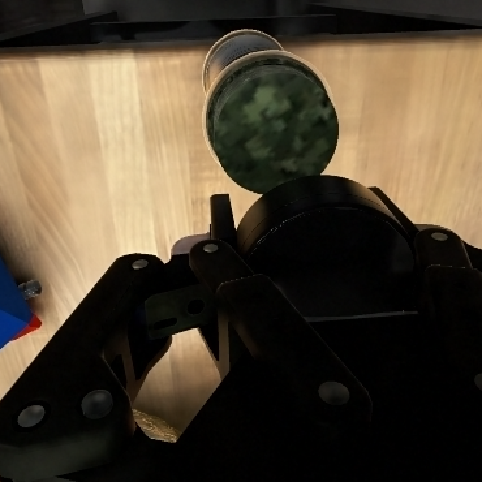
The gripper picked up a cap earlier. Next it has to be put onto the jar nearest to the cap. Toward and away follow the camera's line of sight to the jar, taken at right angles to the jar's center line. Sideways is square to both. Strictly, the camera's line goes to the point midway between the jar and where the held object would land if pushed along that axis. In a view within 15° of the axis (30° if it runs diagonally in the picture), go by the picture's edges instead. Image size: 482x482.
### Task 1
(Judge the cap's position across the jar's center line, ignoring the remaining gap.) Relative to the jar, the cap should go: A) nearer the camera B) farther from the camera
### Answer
A

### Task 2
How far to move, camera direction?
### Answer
28.1 mm toward the camera.
